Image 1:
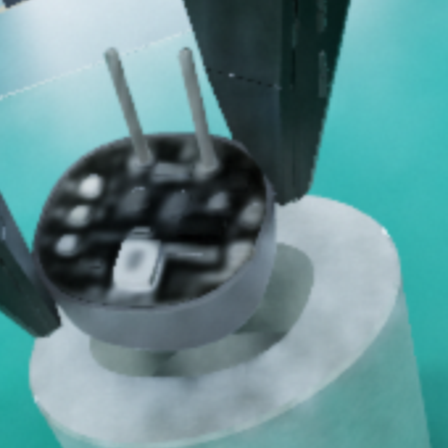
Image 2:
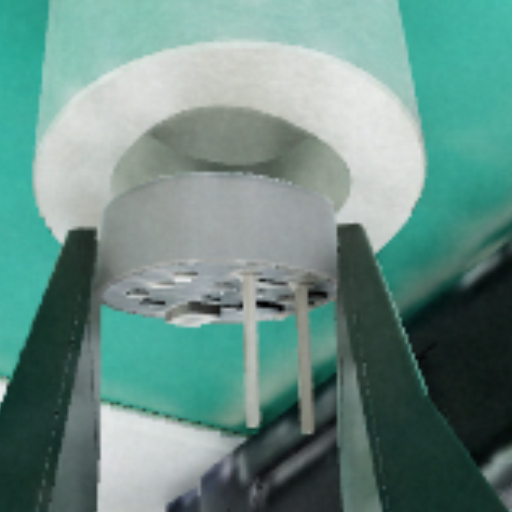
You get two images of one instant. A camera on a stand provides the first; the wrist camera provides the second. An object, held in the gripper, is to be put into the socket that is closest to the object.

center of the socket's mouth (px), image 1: (196, 306)
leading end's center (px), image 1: (165, 271)
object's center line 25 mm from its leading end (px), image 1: (113, 122)
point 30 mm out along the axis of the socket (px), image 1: (109, 79)
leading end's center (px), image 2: (219, 206)
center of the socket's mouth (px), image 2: (232, 186)
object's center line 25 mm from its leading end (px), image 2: (224, 430)
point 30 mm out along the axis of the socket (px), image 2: (241, 409)
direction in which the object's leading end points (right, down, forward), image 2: [-0.06, -0.88, 0.48]
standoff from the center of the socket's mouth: 5 mm
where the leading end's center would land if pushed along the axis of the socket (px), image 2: (218, 172)
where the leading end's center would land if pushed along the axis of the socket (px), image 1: (178, 302)
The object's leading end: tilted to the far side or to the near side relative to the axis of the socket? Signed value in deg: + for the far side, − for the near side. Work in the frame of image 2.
-21
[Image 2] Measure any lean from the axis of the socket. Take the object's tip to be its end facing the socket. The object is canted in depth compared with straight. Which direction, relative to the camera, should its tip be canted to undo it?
Away from the camera
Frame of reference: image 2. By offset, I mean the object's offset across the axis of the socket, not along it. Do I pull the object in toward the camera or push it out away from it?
Push it out away from the camera, 3 mm.
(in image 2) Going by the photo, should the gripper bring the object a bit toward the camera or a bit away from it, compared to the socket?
A bit away from the camera, 3 mm.
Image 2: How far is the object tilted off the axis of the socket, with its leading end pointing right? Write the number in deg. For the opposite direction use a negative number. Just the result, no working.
1
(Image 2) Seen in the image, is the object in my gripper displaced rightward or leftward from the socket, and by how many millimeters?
Leftward, 2 mm
